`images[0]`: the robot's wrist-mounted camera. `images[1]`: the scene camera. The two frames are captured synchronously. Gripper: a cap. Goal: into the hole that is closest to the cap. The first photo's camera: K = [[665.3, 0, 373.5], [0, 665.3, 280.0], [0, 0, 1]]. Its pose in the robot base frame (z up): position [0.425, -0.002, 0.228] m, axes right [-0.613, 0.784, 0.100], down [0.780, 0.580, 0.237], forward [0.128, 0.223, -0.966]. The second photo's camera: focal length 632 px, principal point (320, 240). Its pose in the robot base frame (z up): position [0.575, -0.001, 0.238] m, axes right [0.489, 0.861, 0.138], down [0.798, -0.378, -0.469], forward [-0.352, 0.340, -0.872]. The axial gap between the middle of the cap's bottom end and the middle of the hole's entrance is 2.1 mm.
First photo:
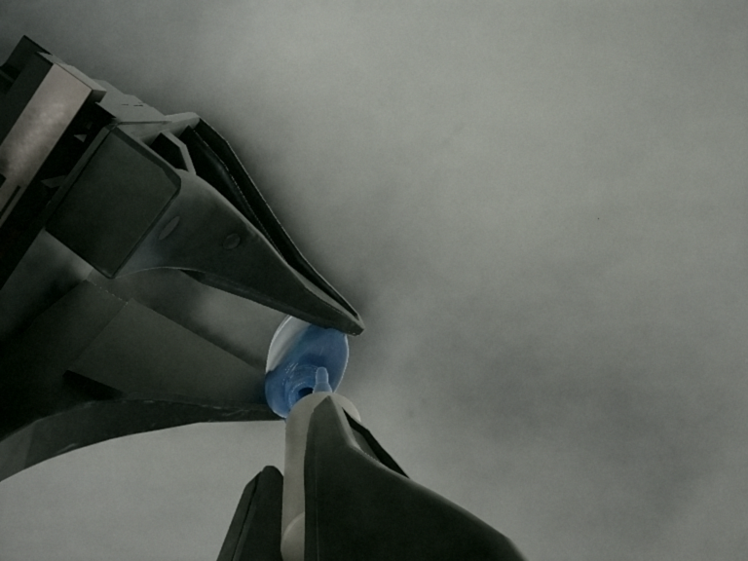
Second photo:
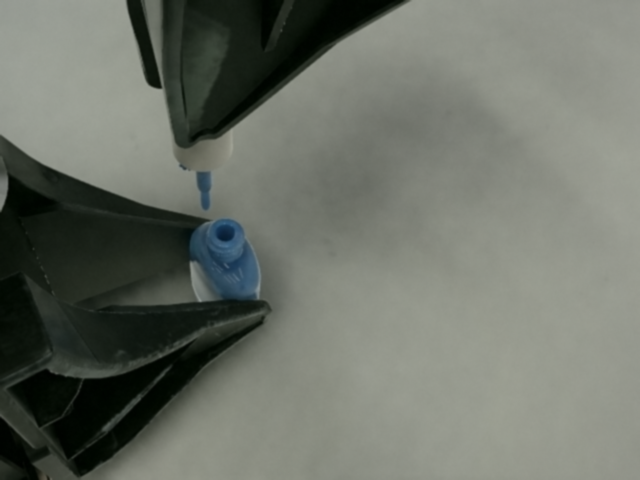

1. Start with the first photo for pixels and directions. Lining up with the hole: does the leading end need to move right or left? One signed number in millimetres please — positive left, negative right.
4.1
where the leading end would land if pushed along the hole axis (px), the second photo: (205, 212)
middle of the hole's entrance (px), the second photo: (225, 232)
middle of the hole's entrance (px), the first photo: (307, 398)
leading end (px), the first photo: (321, 369)
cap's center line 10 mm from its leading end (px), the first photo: (322, 383)
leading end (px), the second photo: (205, 209)
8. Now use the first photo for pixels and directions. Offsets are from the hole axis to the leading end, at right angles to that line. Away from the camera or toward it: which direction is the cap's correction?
Away from the camera.
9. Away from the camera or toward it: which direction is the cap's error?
Toward the camera.
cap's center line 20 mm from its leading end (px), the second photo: (203, 175)
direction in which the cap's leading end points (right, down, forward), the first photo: [-0.09, -0.23, 0.97]
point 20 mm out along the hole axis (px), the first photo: (307, 431)
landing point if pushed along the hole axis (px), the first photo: (321, 366)
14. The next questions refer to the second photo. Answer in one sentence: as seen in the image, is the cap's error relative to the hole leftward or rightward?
Its error is leftward.
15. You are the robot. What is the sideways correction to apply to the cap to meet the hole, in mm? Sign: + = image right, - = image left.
+6.2 mm
